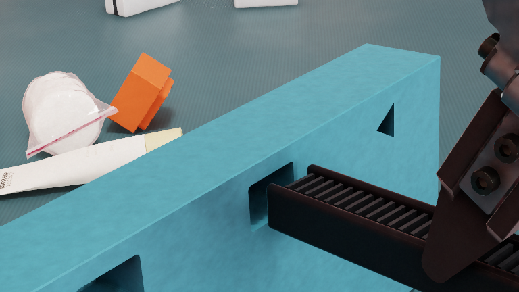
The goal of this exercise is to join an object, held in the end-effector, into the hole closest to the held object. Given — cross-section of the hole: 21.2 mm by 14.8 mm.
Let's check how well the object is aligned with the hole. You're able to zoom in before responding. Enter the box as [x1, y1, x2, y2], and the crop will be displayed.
[200, 12, 480, 292]
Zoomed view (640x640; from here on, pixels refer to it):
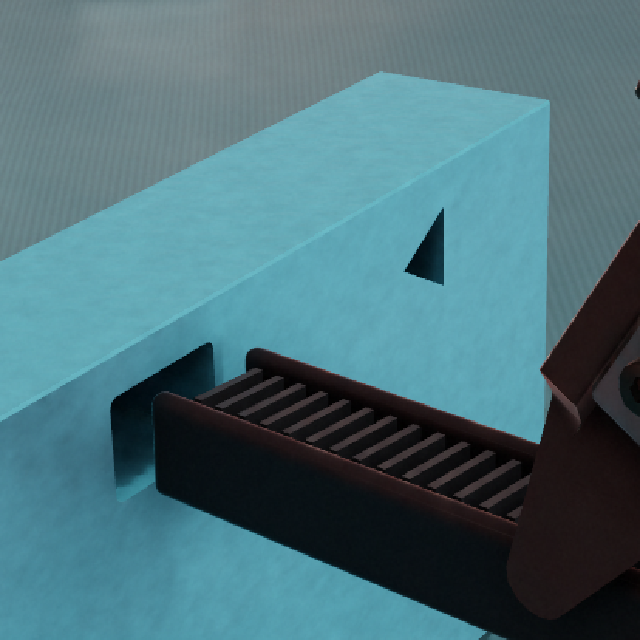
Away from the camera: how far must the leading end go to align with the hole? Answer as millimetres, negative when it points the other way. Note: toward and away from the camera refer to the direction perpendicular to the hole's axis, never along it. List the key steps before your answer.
Leading end at [204, 417], hole at [165, 421]
Gap along the axis ≈ 4.0 mm
Pushed straight in, it lands at [180, 409]
Its miss has a component of 10.5 px farther from the camera
Scale that way ≈ 4.42 px/mm
Offset = 10.5 / 4.42 = 2.4 mm
Final answer: -2.4
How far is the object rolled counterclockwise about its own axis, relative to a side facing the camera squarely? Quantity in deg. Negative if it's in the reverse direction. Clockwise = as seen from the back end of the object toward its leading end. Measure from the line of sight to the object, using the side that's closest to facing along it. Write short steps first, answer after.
Across its leading end, its midline runs from [203, 367] to [206, 466]
Square to the camera, that would run from [224, 365] to [185, 468]
So it's rolled about 34° counterclockwise
Final answer: 34
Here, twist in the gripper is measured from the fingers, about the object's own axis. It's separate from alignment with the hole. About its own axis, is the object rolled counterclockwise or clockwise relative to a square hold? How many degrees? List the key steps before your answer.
Across its leading end, its midline runs from [203, 367] to [206, 466]
Square in the fingers, that would run from [202, 367] to [206, 465]
So it's rolled about 1° clockwise
Final answer: Clockwise, 1°
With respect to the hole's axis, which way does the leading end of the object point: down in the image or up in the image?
Up
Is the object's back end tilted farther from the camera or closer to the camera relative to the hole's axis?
Closer
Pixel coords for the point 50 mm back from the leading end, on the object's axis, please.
[532, 542]
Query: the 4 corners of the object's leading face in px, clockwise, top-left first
[146, 394], [256, 341], [258, 438], [151, 494]
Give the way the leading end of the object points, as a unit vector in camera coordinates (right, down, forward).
[-0.71, -0.25, 0.66]
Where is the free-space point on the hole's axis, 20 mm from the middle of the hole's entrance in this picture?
[294, 460]
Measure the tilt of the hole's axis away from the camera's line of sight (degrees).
55°
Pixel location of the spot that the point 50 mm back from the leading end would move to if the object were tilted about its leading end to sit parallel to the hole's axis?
[555, 522]
